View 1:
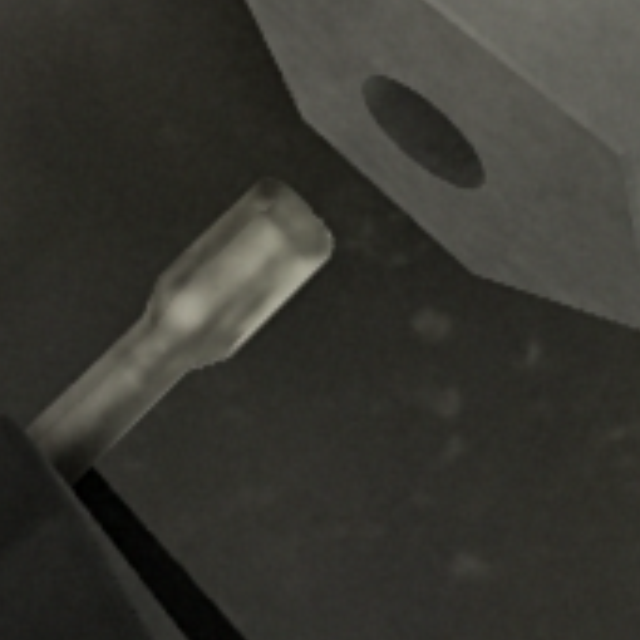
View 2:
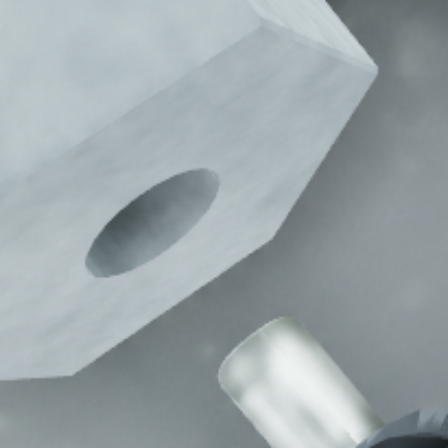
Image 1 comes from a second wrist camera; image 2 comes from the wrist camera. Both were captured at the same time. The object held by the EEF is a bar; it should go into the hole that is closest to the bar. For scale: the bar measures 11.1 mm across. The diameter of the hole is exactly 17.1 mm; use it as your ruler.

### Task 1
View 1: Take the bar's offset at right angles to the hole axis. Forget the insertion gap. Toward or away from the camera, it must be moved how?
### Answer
Toward the camera
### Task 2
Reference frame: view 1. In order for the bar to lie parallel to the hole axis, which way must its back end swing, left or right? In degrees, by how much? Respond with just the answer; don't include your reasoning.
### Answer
Right, 1 deg
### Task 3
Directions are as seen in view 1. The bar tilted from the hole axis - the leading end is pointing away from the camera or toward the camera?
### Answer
Toward
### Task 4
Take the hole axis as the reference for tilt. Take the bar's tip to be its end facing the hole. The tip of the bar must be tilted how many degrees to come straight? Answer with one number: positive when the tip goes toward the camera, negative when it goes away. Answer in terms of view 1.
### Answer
-4°
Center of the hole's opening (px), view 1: (420,132)
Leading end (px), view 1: (302,209)
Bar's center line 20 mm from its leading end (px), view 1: (172,336)
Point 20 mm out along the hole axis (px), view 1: (299,258)
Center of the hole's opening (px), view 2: (153,224)
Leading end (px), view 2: (252,343)
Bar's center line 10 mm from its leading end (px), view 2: (312,415)
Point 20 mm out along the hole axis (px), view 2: (270,372)
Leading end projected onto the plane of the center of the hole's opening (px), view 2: (167,235)
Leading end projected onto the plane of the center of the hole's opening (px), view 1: (389,120)
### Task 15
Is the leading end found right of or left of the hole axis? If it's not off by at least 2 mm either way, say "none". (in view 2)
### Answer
none
